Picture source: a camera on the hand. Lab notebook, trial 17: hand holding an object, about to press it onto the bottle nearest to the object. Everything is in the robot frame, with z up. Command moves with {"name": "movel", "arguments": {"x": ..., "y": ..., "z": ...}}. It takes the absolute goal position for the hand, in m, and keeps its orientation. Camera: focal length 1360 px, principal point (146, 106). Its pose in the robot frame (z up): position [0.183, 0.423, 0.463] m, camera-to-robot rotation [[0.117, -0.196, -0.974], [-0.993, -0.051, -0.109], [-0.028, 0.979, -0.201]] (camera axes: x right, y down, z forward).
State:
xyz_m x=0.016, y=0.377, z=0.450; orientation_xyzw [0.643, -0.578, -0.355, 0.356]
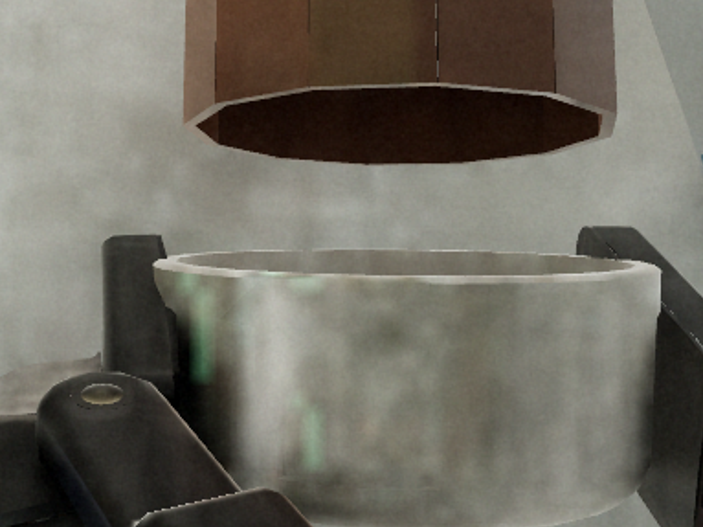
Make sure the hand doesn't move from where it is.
{"name": "movel", "arguments": {"x": 0.016, "y": 0.377, "z": 0.450}}

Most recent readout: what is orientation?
[0.643, -0.578, -0.355, 0.356]
